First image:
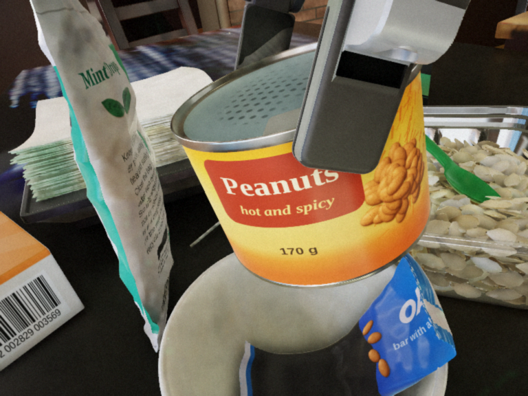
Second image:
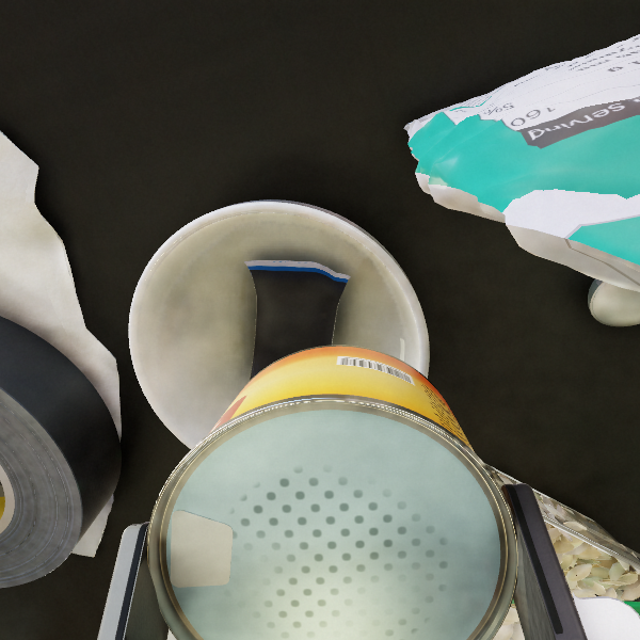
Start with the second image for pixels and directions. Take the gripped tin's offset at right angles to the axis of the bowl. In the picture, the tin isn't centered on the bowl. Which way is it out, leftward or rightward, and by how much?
Rightward, 30.1 mm

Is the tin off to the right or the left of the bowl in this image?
The right

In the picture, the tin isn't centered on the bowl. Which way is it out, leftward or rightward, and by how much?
Rightward, 30.1 mm

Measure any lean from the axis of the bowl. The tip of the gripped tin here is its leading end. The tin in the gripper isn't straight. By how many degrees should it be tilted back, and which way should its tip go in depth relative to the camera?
10°, tip toward the camera

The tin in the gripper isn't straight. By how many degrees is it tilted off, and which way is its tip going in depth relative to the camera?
10°, tip away from the camera

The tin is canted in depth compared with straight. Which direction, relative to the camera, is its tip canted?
Away from the camera

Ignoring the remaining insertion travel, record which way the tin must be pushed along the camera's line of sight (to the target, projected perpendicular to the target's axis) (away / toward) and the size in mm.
Toward, 15.3 mm

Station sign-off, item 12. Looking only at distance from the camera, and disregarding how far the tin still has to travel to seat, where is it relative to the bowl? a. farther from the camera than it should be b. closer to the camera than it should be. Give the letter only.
a

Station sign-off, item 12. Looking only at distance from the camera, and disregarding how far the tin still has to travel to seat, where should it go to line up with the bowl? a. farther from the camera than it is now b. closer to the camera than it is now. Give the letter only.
b
